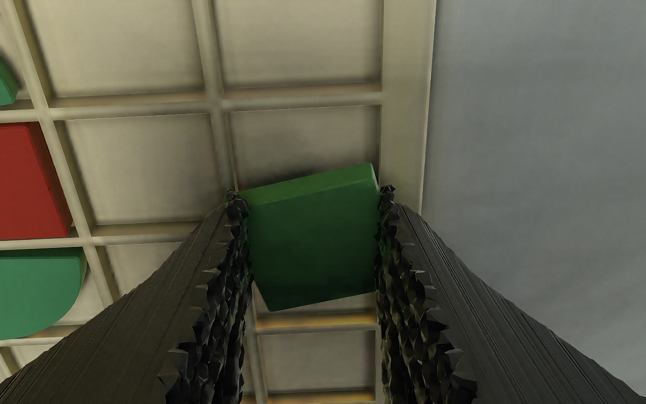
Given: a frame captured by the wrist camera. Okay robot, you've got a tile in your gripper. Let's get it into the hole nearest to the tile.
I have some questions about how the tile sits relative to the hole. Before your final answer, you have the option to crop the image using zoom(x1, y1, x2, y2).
zoom(190, 40, 510, 360)
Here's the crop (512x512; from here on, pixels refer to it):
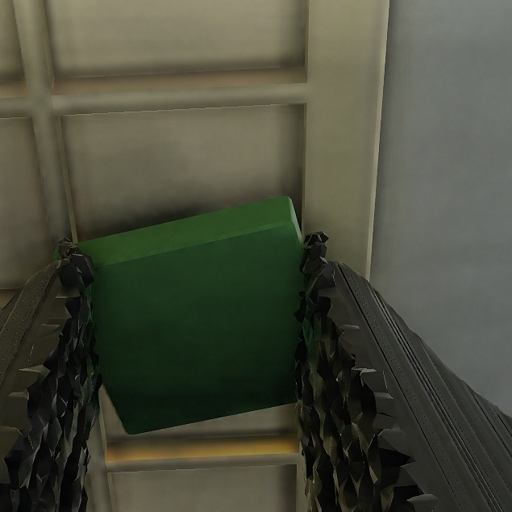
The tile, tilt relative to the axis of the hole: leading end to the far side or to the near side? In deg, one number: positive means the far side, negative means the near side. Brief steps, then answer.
If it were straight, the tile would be seen about 42° from end-on
It's seen about 42° from end-on
Its tail end leans 42 - 42 = 0°
Answer: 0
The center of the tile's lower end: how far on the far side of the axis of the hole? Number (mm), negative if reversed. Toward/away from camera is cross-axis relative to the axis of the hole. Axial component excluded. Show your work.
Leading end at (202, 309), hole at (186, 210)
Gap along the axis ≈ 10.2 mm
Pushed straight in, it lands at (201, 251)
Its miss has a component of 41.4 px to the far side
Scale that way ≈ 6.72 px/mm
Offset = 41.4 / 6.72 = 6.2 mm
Answer: 6.2
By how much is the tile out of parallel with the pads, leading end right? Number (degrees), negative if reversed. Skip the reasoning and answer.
0
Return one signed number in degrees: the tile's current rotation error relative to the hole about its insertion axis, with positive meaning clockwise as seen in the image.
-13
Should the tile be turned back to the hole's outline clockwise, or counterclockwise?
clockwise
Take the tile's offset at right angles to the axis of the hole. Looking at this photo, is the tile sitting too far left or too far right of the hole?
It's sitting too far right.
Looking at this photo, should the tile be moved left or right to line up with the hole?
It should be moved left.
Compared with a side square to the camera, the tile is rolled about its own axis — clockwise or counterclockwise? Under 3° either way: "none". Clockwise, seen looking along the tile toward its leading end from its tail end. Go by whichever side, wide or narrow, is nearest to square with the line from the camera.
counterclockwise
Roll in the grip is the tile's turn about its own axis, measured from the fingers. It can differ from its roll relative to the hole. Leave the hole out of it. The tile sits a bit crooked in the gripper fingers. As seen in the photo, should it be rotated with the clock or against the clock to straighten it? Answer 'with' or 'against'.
with
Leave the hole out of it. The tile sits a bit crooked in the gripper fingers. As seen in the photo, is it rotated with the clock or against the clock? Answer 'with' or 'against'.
against
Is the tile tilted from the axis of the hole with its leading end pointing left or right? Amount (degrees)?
0°
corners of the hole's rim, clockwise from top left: (51, 112), (307, 101), (304, 295), (81, 304)
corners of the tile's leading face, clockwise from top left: (52, 246), (289, 192), (338, 365), (128, 408)
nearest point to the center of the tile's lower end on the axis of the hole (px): (186, 266)
